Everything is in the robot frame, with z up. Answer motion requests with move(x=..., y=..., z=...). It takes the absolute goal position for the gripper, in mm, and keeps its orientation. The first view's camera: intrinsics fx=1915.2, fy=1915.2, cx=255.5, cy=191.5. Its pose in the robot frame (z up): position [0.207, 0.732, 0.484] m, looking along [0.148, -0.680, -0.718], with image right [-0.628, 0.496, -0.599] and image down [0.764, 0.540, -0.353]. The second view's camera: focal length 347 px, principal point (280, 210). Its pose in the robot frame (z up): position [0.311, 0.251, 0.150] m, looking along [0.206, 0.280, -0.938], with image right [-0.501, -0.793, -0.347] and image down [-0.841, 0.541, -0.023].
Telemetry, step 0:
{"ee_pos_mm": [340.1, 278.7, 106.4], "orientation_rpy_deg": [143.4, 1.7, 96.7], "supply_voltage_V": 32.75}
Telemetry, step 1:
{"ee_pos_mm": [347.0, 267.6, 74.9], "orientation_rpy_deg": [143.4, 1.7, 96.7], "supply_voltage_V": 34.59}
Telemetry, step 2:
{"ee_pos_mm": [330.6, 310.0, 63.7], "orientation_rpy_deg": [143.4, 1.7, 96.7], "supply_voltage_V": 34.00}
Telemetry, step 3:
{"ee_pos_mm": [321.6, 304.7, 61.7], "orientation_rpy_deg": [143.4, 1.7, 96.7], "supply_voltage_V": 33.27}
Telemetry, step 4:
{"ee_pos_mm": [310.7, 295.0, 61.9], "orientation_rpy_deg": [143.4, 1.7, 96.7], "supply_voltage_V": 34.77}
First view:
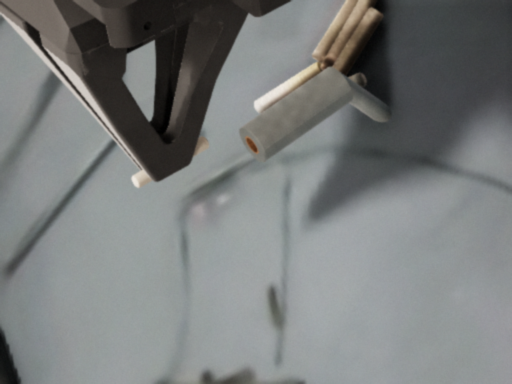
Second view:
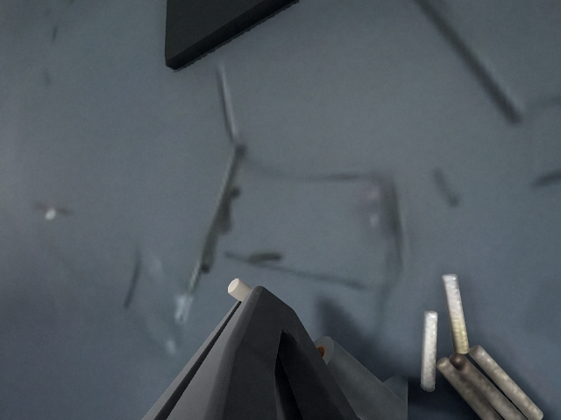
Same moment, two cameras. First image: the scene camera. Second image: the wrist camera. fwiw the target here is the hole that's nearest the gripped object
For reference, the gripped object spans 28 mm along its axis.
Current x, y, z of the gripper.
[310.7, 295.0, 61.9]

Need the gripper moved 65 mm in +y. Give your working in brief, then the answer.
Now at [310.7, 295.0, 61.9]
Move by [0.0, 65.0, 0.0]
x: 310.7 + 0.0 = 310.7
y: 295.0 + 65.0 = 360.0
z: 61.9 + 0.0 = 61.9
Final answer: move(x=310.7, y=360.0, z=61.9)

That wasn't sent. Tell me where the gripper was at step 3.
[321.6, 304.7, 61.7]
